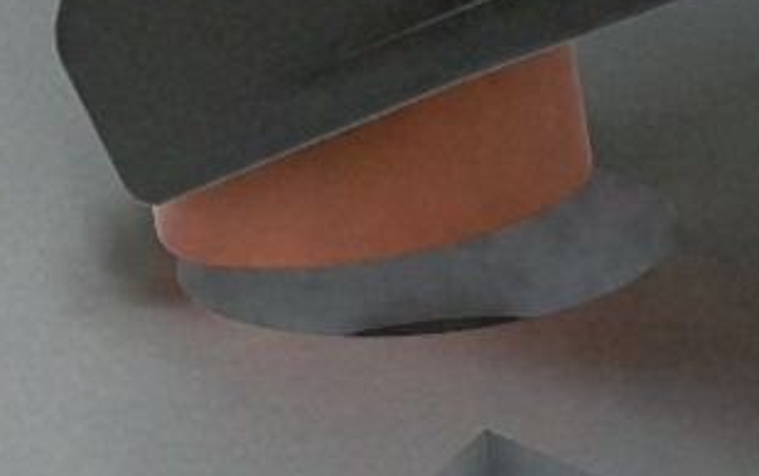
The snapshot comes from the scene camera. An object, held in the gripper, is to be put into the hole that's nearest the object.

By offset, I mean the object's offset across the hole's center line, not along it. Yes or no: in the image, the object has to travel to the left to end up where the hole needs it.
No
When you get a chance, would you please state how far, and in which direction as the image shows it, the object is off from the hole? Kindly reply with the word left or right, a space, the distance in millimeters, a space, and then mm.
left 3 mm
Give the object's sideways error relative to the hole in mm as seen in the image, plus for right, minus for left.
-3 mm
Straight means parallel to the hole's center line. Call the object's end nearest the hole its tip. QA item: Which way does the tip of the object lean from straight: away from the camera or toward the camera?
The tip leans 4.6° toward the camera.
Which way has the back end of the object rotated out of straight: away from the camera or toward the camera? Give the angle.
Away from the camera, 4.6°
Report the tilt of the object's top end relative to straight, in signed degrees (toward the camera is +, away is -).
-4.6°
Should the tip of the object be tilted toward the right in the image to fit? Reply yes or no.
no
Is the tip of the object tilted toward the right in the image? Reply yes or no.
yes
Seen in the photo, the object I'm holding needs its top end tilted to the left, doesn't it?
No
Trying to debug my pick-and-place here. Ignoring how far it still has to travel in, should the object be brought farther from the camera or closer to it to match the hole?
Closer
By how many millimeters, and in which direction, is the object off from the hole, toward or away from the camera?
1 mm away from the camera
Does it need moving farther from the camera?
No.
